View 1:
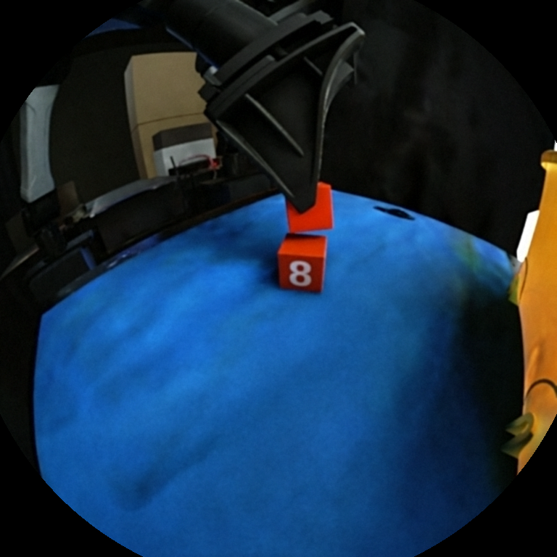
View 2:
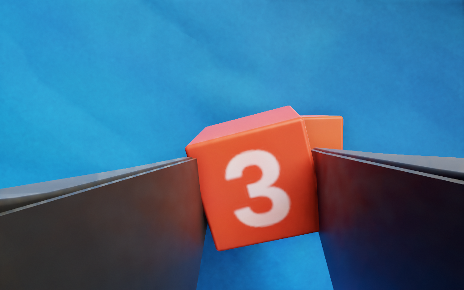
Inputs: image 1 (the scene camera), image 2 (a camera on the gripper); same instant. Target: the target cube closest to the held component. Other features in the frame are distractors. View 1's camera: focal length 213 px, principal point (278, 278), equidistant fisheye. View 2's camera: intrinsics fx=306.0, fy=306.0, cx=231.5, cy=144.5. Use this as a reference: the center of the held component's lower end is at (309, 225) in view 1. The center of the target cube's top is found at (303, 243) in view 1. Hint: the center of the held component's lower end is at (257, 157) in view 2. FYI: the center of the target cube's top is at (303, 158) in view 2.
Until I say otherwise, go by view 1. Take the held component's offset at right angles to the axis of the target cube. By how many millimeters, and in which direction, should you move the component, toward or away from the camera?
16.8 mm toward the camera
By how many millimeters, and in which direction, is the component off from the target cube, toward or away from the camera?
16.8 mm away from the camera
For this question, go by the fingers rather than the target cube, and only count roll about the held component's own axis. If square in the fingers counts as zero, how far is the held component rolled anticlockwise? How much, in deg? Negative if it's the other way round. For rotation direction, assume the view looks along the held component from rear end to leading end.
+11
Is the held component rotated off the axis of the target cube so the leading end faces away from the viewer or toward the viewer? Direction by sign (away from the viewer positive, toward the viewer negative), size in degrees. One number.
-8
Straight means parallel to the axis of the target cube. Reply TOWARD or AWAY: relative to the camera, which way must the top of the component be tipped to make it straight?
TOWARD
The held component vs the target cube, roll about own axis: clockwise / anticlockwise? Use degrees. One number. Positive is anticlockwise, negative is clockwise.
+14
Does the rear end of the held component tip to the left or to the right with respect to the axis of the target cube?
left
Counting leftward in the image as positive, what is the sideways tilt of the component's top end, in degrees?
5°
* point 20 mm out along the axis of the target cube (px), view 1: (303, 215)
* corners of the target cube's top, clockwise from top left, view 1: (286, 232), (326, 235), (324, 256), (276, 252)
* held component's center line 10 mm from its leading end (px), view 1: (307, 212)
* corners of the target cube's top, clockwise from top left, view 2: (261, 117), (344, 115), (343, 197), (262, 200)
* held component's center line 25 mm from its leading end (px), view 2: (257, 183)
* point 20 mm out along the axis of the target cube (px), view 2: (320, 168)
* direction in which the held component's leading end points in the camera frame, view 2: [0.09, -0.22, 0.97]
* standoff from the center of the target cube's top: 5.5 mm
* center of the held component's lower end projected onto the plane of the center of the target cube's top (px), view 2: (255, 155)
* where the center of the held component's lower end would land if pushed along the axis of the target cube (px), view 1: (308, 232)
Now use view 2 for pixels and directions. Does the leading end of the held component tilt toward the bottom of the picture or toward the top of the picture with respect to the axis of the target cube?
up
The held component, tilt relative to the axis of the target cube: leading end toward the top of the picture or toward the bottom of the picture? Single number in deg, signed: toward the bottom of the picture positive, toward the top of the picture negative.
-7
